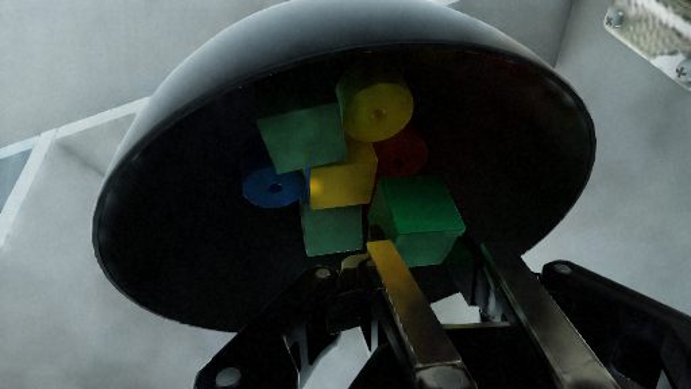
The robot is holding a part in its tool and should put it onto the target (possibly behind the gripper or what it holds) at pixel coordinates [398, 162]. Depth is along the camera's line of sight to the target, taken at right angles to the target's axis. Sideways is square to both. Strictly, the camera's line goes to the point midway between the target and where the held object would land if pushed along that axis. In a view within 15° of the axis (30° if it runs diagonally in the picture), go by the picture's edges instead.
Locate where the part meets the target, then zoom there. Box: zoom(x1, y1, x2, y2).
zoom(340, 100, 520, 280)
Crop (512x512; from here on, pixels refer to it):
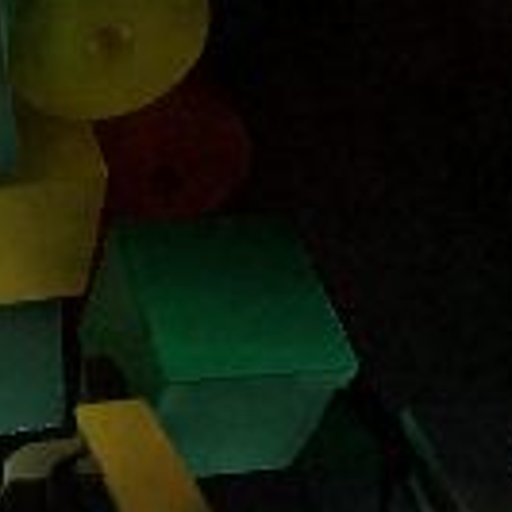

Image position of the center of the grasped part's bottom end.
(177, 275)

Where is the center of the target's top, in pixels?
(166, 179)

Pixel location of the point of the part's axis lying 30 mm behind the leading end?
(230, 422)

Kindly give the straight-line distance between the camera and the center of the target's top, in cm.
18.1 cm

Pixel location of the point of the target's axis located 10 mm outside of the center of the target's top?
(182, 220)

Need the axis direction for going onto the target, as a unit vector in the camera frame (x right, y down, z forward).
[-0.19, -0.77, 0.60]

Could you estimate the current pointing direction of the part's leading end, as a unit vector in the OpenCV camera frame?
[-0.18, -0.77, 0.61]

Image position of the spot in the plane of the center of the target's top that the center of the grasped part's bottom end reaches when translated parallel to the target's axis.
(151, 207)

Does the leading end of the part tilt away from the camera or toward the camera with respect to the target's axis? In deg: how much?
Away, 1°

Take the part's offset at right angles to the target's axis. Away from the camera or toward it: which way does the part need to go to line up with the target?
toward

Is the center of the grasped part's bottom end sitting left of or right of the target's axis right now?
Left

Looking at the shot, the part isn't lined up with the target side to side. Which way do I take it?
Right

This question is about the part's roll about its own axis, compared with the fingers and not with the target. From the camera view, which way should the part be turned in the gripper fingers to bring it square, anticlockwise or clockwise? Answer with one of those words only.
anticlockwise

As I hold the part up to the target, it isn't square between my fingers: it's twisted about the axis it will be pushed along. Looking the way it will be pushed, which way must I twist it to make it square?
Counterclockwise

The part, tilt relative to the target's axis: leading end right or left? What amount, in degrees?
0°

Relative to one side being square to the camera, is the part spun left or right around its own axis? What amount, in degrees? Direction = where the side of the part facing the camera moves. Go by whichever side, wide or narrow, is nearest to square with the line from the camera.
Right, 27°

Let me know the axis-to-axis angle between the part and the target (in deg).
1°

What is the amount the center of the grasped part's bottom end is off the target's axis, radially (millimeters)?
7.4 mm
